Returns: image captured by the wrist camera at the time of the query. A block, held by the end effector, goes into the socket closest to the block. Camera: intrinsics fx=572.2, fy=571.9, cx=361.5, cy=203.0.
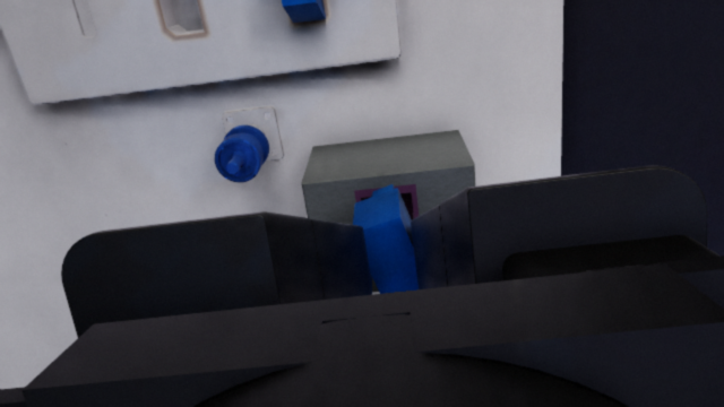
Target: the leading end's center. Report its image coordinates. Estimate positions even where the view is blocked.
(390, 214)
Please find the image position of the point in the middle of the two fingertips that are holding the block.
(395, 240)
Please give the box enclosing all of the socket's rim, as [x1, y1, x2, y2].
[360, 192, 418, 268]
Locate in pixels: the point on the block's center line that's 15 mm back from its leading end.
(391, 239)
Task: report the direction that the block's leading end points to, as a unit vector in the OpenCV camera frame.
[0.03, -0.41, 0.91]
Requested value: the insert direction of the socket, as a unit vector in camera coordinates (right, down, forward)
[0.02, -0.40, 0.92]
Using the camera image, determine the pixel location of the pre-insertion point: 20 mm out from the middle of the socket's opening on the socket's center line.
(392, 266)
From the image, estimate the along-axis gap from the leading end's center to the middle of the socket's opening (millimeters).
2.9
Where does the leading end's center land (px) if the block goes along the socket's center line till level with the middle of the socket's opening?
(389, 210)
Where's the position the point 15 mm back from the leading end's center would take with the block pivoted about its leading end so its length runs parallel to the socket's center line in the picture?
(391, 239)
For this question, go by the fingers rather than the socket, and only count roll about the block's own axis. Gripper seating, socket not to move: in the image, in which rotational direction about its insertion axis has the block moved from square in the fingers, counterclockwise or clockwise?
Counterclockwise
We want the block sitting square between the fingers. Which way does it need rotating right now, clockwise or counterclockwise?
It needs rotating clockwise, by 14°.
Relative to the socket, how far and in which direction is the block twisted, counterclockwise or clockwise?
It's twisted 15° counterclockwise.
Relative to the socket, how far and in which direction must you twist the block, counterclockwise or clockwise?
Twist it 15° clockwise.
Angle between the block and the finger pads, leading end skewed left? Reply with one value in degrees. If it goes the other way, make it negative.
0
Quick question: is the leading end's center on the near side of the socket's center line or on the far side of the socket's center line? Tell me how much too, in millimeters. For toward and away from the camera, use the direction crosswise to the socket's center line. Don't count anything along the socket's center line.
6.9 mm to the near side
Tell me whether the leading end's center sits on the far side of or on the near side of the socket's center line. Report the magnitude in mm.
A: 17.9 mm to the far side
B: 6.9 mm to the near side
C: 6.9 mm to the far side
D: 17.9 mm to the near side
B
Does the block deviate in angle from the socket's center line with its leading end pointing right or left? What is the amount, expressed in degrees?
0°
